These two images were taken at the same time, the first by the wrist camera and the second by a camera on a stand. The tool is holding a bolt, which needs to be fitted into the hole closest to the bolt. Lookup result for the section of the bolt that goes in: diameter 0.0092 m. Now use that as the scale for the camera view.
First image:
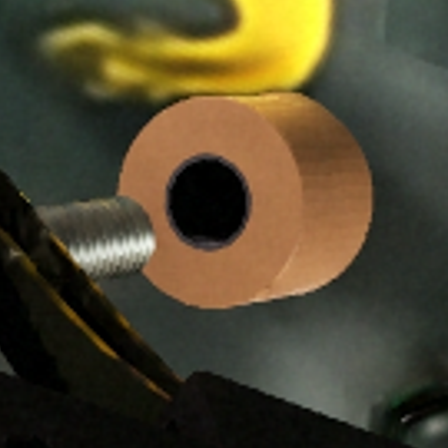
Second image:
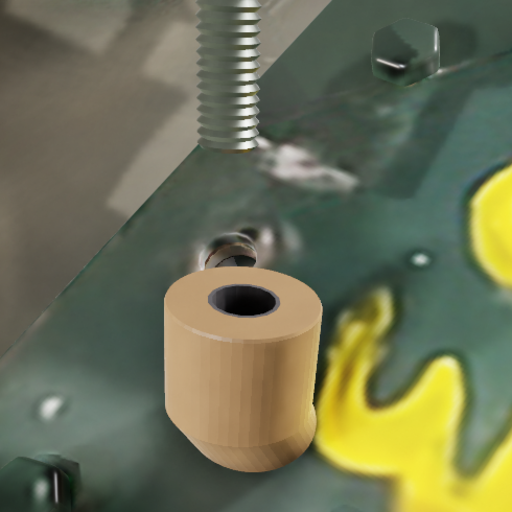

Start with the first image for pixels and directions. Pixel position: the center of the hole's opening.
(207, 202)
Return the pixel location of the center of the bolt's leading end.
(124, 235)
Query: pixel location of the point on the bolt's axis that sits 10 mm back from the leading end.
(72, 244)
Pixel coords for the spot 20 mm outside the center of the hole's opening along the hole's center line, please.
(128, 208)
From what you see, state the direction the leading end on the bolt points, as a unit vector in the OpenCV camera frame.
[0.62, -0.09, 0.78]
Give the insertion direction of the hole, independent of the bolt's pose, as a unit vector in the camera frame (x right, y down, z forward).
[0.55, -0.04, 0.83]
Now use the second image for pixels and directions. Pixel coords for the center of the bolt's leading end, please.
(228, 147)
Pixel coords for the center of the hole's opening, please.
(244, 300)
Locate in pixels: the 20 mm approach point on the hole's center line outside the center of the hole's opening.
(249, 188)
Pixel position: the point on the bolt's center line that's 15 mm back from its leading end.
(228, 40)
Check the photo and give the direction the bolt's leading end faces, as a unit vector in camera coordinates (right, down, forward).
[-0.06, 0.87, 0.48]
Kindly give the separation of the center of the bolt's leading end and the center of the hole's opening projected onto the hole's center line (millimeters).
27.2 mm
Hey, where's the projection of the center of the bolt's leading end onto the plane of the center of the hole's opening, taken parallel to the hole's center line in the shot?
(222, 306)
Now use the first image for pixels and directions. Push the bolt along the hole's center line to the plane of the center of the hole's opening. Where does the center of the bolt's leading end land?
(232, 224)
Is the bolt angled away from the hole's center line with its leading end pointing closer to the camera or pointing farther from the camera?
Closer
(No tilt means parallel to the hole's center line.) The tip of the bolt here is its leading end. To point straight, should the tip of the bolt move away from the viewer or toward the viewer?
away
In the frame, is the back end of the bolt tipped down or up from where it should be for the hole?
down
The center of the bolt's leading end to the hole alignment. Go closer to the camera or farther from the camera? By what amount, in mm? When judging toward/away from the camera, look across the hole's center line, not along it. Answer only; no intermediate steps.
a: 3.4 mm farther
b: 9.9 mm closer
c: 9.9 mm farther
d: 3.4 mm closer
a
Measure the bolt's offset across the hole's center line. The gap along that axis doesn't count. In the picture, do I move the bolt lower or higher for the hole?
Move it higher in the picture.
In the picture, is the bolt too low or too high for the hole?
It's too low in the picture.
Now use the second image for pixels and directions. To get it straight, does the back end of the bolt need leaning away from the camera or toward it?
Toward the camera
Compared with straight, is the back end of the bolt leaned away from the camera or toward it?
Away from the camera
